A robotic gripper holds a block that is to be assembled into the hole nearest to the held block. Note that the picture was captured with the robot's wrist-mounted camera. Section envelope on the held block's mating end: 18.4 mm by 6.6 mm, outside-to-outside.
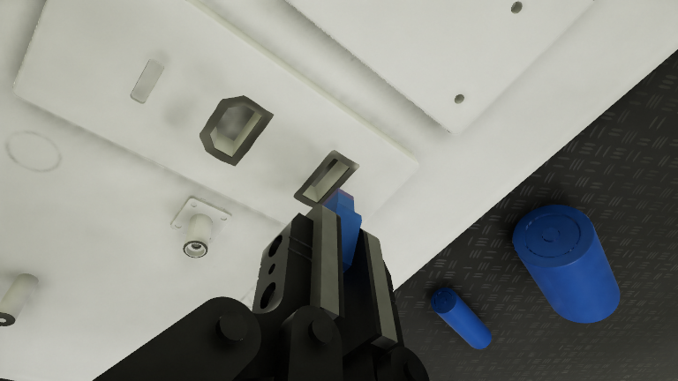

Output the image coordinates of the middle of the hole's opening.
(325, 181)

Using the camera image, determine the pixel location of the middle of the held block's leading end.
(329, 209)

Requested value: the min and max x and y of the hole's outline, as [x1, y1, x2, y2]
[303, 159, 347, 202]

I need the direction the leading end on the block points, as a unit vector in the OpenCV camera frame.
[-0.01, -0.62, 0.78]

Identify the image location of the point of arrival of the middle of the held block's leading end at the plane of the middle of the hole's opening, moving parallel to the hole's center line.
(324, 186)

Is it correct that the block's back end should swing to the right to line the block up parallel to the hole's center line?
yes

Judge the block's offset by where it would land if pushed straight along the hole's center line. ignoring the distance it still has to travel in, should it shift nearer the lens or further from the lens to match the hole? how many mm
nearer the lens, 1.9 mm

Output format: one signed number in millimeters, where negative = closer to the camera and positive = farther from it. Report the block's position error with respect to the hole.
1.9

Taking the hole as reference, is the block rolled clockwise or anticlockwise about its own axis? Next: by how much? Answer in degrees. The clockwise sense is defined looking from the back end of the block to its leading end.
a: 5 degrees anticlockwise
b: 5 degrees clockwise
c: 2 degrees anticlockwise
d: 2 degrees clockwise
c

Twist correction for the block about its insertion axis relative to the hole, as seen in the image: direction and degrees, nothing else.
clockwise 2°
